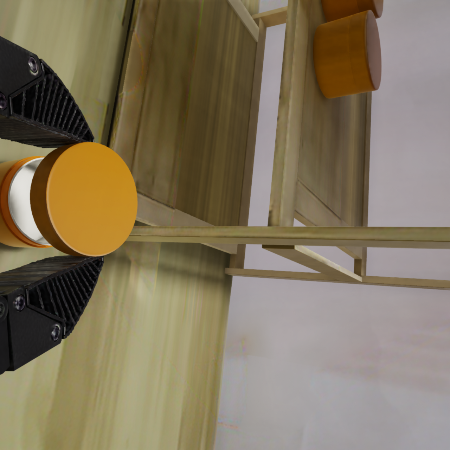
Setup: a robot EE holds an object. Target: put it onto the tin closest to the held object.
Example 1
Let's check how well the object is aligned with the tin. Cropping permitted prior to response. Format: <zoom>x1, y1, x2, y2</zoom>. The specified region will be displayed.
<zoom>0, 160, 220, 380</zoom>
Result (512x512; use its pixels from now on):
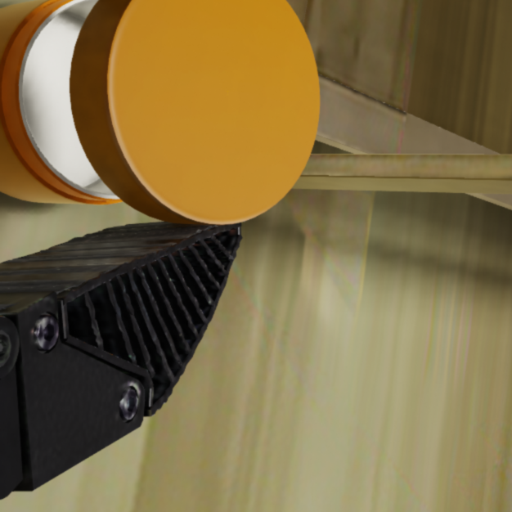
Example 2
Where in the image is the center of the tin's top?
(119,96)
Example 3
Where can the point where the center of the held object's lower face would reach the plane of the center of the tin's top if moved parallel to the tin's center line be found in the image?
(61,104)
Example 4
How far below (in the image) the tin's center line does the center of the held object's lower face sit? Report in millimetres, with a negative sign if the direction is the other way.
+0.7
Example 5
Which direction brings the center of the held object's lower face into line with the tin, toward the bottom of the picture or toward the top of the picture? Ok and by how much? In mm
Up, 0.7 mm
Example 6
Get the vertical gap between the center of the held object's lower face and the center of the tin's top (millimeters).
43.5 mm
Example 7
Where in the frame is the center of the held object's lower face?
(190,94)
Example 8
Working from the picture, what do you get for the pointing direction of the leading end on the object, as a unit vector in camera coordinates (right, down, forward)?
[-0.86, 0.01, 0.52]
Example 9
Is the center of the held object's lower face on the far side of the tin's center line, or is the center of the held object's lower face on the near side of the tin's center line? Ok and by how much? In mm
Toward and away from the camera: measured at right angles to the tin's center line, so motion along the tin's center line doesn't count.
Near side, 14.8 mm
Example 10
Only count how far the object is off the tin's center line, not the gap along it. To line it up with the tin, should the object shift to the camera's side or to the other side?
the other side
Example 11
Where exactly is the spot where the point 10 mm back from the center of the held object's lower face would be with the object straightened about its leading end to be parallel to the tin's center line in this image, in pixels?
(224,91)
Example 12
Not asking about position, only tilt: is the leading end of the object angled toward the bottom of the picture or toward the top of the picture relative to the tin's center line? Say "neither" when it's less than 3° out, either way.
neither
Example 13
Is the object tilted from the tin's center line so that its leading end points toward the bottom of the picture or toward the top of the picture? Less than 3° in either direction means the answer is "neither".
neither
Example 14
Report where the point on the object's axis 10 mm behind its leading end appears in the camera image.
(224,92)
